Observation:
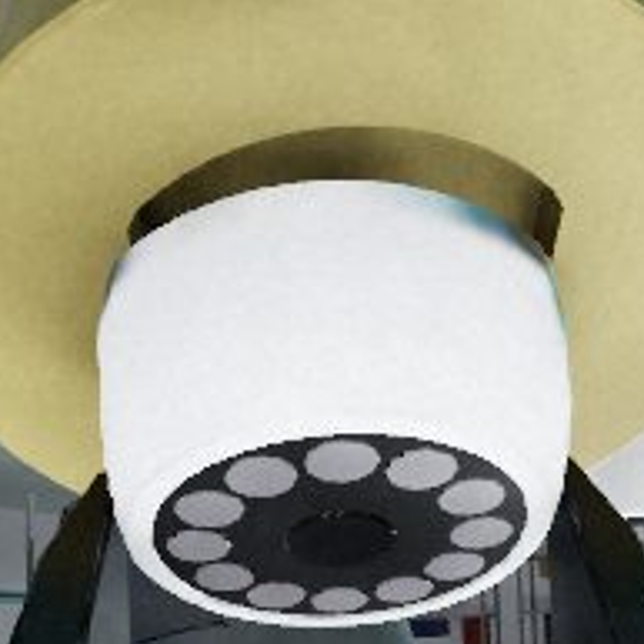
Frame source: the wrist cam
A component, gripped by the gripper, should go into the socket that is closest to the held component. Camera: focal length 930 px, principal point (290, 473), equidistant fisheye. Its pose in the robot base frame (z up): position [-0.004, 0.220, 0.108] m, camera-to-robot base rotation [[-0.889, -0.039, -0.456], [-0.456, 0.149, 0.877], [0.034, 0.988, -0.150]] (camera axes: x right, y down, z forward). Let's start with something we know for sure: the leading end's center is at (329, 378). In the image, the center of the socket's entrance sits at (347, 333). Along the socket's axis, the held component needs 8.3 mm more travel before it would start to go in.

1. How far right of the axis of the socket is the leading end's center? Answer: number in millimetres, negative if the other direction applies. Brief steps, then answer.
Leading end at (329, 378), socket at (347, 333)
Gap along the axis ≈ 8.3 mm
Pushed straight in, it lands at (326, 339)
Its miss has a component of 21.6 px left
Scale that way ≈ 6.13 px/mm
Offset = 21.6 / 6.13 = 3.5 mm
Final answer: -3.5
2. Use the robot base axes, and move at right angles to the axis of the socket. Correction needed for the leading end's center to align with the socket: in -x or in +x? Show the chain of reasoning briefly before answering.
Move right ≈ 3.5 mm, along [-0.85, -0.52, -0.05]
Move away from the camera ≈ -0.8 mm, along [-0.50, 0.77, 0.40]
x: 3.5 × -0.85 + -0.8 × -0.5 = -2.6 mm
Final answer: -x
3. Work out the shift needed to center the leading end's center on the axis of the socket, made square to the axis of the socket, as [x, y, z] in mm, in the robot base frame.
[-2.6, -2.5, -0.5]
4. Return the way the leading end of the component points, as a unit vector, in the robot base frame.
[-0.19, 0.36, -0.91]
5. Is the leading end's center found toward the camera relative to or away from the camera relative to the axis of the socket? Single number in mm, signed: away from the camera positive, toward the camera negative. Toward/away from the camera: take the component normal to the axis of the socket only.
+0.8
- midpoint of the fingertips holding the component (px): (335, 468)
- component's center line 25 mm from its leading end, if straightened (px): (341, 515)
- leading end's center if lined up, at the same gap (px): (351, 373)
